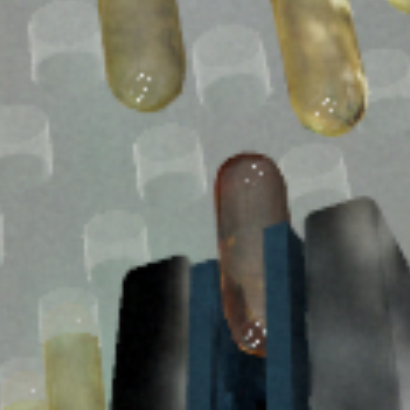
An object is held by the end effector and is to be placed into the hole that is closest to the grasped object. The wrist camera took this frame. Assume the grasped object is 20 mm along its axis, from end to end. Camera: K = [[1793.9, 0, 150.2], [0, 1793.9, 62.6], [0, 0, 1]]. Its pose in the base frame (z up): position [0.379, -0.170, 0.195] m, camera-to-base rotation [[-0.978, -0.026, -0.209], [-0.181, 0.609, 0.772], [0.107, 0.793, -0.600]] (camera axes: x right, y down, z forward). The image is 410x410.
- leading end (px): (246, 160)
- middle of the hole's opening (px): (235, 95)
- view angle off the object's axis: 48.6°
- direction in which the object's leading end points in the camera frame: [-0.04, -0.71, 0.70]
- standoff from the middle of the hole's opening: 8.0 mm
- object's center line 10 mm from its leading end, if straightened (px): (263, 261)
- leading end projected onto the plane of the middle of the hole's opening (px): (234, 85)
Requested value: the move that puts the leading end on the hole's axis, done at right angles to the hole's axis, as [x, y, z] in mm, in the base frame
[-0.4, 1.5, 0.0]
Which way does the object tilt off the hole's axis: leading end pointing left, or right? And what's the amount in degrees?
2.7° right
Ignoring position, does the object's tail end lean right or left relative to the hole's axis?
left
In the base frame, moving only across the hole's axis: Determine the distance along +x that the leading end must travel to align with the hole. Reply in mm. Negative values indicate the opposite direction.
-0.4
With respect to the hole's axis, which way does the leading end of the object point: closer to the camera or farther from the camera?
farther
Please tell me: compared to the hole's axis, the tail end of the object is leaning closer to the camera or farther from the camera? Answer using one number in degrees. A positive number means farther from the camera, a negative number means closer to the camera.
-8.1
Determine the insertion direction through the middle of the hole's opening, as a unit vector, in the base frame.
[0.00, 0.00, -1.00]
